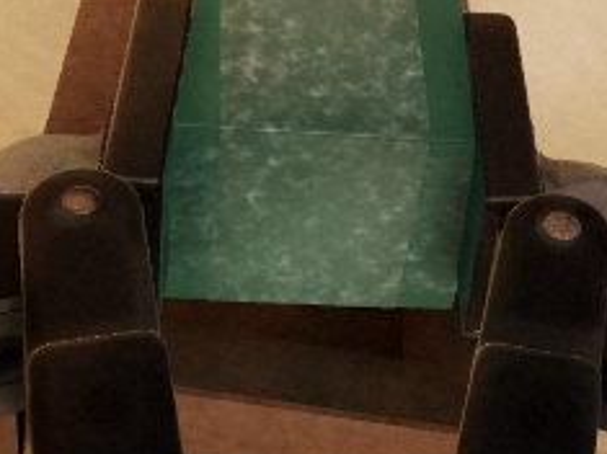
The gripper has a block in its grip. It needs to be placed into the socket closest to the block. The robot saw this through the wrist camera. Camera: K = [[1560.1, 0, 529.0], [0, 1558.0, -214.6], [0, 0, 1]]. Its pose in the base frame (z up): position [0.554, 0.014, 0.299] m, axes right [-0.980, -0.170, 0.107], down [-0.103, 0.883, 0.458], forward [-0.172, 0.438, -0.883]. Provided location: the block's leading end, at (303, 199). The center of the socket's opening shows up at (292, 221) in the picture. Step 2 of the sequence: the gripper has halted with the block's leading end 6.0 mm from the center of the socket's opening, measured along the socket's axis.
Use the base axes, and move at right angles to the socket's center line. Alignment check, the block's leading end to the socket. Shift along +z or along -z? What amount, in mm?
-z, 2.1 mm
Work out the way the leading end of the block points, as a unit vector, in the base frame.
[0.01, 1.00, 0.03]
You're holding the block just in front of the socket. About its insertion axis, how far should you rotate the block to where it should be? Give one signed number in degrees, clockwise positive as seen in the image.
+2°
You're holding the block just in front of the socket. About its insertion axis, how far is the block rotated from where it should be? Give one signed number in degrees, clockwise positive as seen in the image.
-2°
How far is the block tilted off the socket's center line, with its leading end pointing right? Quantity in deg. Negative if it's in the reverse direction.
8
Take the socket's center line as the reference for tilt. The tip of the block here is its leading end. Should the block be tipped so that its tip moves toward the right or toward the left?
Its tip should move toward the left.
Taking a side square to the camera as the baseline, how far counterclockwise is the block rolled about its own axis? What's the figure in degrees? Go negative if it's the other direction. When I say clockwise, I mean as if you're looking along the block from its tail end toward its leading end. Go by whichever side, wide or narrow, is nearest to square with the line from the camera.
6
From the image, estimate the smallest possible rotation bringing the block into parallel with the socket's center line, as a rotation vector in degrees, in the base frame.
[-2, 0, -8]
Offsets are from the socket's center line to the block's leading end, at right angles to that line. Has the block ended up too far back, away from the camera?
No
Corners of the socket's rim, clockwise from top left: (164, 96), (428, 146), (440, 365), (124, 315)
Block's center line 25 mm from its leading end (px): (326, 44)
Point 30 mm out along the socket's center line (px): (349, 47)
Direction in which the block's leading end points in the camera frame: [-0.18, 0.90, 0.41]
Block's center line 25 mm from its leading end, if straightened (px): (352, 51)
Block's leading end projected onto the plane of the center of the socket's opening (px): (292, 232)
